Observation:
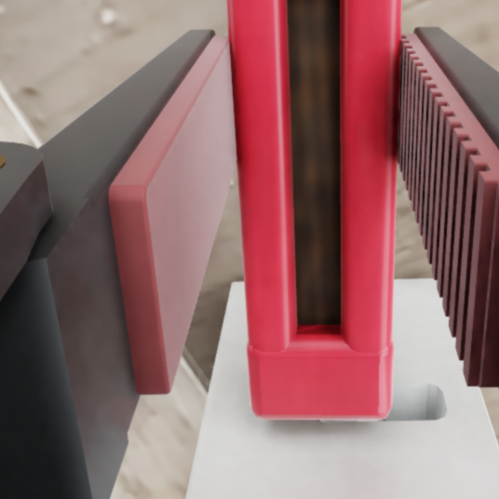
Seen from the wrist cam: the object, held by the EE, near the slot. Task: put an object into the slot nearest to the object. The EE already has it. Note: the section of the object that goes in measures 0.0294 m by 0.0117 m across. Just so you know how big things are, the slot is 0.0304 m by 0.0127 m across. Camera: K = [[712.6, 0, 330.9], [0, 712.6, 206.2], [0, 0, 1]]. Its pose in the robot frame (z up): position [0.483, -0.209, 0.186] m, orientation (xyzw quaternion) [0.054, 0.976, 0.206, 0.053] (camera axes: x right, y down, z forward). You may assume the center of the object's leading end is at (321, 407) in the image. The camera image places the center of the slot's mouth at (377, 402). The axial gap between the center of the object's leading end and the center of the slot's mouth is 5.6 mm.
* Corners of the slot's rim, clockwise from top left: (310, 385), (440, 382), (449, 419), (310, 422)
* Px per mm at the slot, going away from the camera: 2.9
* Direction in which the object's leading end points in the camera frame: [0.01, 0.92, 0.39]
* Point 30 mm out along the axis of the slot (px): (380, 286)
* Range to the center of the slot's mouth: 16.7 cm
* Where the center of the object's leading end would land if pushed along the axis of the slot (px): (321, 428)
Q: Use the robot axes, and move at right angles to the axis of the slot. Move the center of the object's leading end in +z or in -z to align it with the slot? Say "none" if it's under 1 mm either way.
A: -z
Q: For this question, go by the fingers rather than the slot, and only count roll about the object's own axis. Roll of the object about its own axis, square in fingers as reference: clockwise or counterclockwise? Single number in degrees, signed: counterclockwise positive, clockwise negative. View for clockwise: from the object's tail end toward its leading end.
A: -3
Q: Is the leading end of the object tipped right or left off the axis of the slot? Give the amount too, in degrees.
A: 0 degrees
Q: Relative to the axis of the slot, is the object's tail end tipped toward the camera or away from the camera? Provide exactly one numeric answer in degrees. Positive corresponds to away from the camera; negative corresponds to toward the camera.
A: 1
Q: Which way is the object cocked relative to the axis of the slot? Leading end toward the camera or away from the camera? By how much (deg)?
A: Toward, 1 degree
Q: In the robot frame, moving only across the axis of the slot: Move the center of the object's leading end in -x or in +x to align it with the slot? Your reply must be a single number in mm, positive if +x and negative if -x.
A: -11.7
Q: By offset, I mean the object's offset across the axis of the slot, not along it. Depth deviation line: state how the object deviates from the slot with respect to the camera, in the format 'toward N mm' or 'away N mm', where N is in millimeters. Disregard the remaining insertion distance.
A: toward 8.8 mm
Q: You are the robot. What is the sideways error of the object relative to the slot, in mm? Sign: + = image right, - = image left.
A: -12.3 mm
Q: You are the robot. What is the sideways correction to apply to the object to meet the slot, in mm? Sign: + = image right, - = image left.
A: +12.3 mm
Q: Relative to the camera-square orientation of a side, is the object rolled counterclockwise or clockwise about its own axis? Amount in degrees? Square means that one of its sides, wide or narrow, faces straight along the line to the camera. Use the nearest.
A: Clockwise, 3 degrees
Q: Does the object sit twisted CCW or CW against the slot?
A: It sits twisted 2° CW.
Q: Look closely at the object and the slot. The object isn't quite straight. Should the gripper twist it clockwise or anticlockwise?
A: anticlockwise
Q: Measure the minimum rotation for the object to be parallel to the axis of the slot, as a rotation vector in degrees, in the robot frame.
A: [-1, 0, 0]
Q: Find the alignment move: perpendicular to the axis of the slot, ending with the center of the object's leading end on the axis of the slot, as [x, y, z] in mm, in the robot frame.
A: [-11.7, 1.4, -9.5]
